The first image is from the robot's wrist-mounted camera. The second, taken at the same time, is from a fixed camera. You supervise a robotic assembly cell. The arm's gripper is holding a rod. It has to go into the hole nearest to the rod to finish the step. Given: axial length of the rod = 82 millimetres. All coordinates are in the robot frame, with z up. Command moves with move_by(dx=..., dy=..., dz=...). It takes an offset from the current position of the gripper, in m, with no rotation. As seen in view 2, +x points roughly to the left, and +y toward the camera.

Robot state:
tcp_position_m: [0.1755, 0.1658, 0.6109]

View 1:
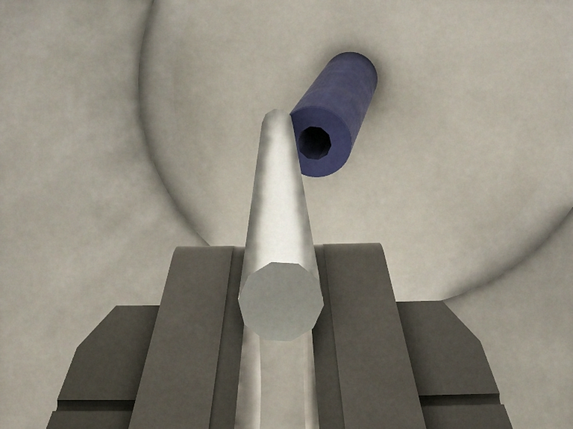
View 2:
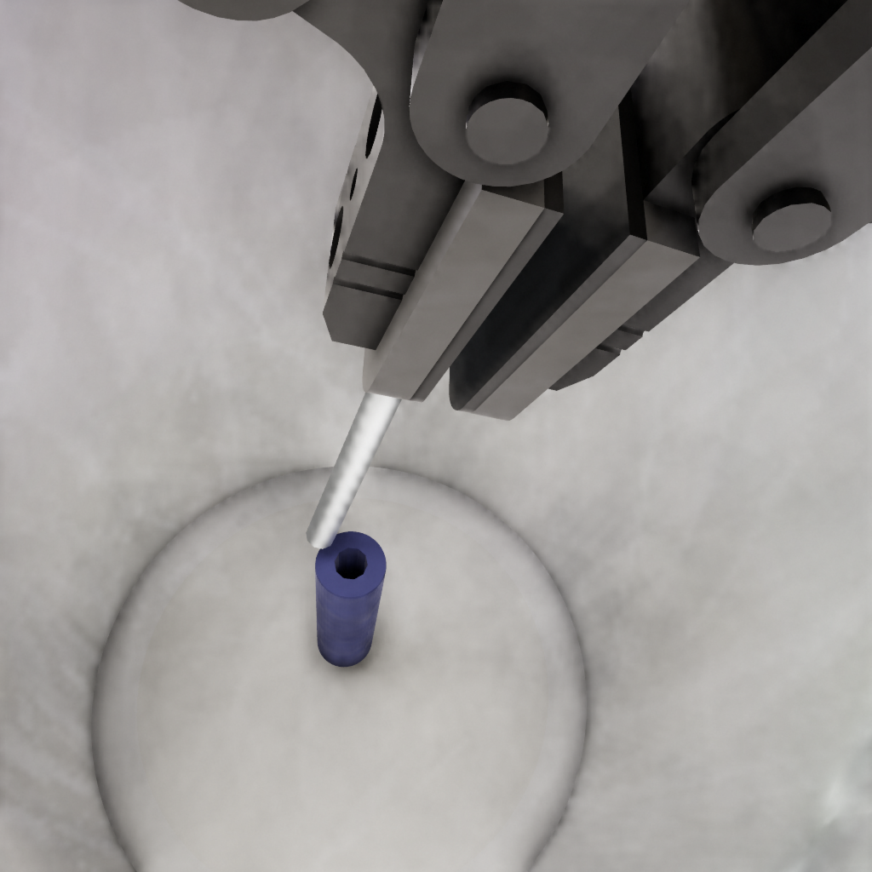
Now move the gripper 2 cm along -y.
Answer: move_by(dx=0.0000, dy=-0.0200, dz=0.0000)
